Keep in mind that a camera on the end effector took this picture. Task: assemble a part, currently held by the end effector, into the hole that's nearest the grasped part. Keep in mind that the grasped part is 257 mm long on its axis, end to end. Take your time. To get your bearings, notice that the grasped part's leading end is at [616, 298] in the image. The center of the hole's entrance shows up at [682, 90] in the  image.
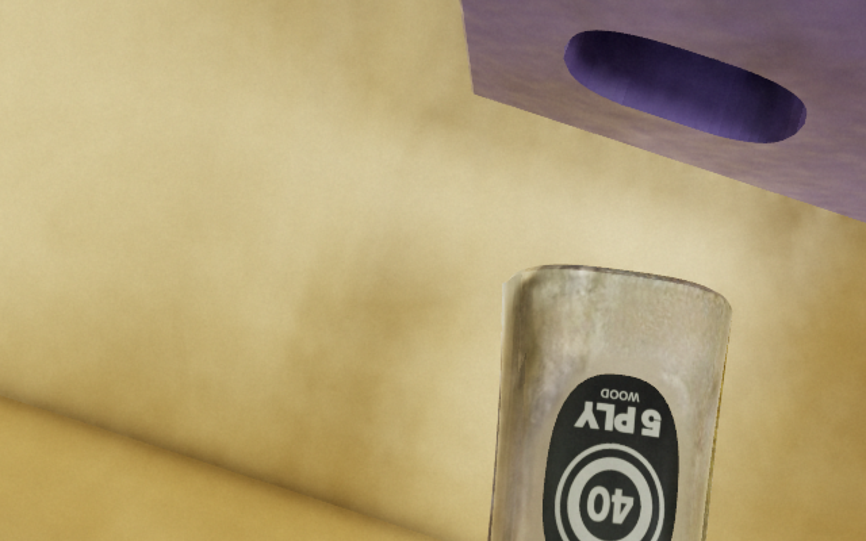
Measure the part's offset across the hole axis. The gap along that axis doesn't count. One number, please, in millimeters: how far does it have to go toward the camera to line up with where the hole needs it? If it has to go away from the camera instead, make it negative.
+4.8 mm
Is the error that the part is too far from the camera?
Yes
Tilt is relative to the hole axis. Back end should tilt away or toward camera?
away
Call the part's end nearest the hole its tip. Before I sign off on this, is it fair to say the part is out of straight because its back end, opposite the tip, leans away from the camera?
No
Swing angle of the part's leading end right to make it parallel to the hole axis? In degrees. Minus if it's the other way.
10
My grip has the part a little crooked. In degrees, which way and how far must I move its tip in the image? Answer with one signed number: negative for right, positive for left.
-10°
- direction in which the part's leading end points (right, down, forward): [0.12, -0.85, 0.50]
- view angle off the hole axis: 68°
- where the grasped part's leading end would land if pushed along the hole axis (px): [678, 101]
